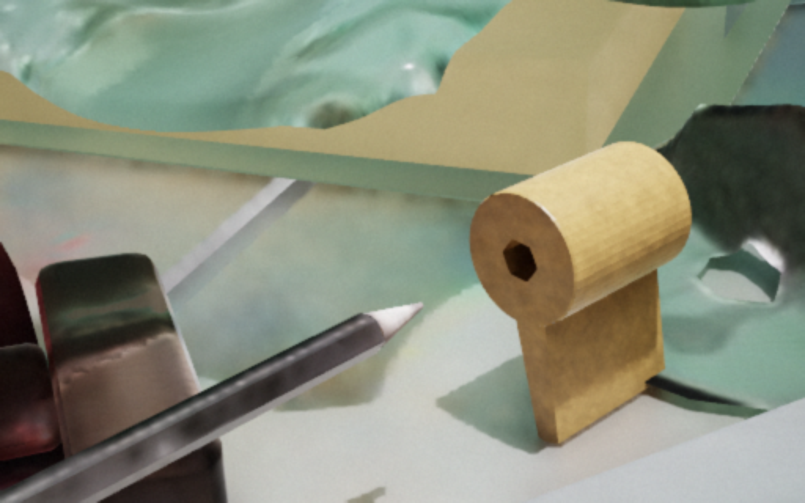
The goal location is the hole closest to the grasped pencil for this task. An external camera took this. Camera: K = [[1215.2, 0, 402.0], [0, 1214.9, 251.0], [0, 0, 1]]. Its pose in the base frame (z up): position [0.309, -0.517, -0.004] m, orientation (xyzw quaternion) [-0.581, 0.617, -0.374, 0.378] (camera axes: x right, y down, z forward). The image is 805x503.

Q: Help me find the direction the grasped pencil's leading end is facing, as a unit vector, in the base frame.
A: [0.68, -0.73, 0.00]

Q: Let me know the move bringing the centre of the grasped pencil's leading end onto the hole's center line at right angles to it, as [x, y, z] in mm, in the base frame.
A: [0.8, 0.7, -1.1]

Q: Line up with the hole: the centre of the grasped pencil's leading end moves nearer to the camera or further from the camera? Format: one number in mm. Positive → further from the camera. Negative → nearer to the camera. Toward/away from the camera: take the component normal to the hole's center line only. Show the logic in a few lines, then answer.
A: Leading end at (421, 305), hole at (519, 260)
Gap along the axis ≈ 26.4 mm
Pushed straight in, it lands at (523, 256)
Its miss has a component of 5.4 px nearer to the camera
Scale that way ≈ 3.58 px/mm
Offset = 5.4 / 3.58 = 1.5 mm
Final answer: 1.5

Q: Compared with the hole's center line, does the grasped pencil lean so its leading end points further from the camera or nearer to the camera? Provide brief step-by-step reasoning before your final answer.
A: Leading end at (421, 305)
50 mm back along its center line: (187, 425)
If it were straight, that would be at (179, 420)
The difference has a component of 4.7 px nearer to the camera
At about 2.86 px/mm, that's 4.7 / 2.86 = 1.6 mm
Its back end leans asin(1.6 / 50) = 2° that way, so its leading end points further from the camera
Final answer: further

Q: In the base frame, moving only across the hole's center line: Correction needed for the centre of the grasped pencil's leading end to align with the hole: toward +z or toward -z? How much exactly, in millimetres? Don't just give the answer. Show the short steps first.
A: Move toward the bottom of the picture ≈ 0.3 mm, along [-0.45, -0.39, -0.81]
Move further from the camera ≈ 1.5 mm, along [0.61, 0.52, -0.59]
z: 0.3 × -0.81 + 1.5 × -0.59 = -1.1 mm
Final answer: -z, 1.1 mm

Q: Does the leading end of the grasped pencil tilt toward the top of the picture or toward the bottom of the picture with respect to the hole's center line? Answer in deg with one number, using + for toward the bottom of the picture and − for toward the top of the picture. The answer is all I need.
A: -1

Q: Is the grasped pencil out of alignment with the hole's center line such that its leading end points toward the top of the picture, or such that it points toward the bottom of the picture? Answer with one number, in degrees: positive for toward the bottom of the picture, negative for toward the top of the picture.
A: -1
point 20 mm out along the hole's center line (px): (444, 296)
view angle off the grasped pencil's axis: 51°
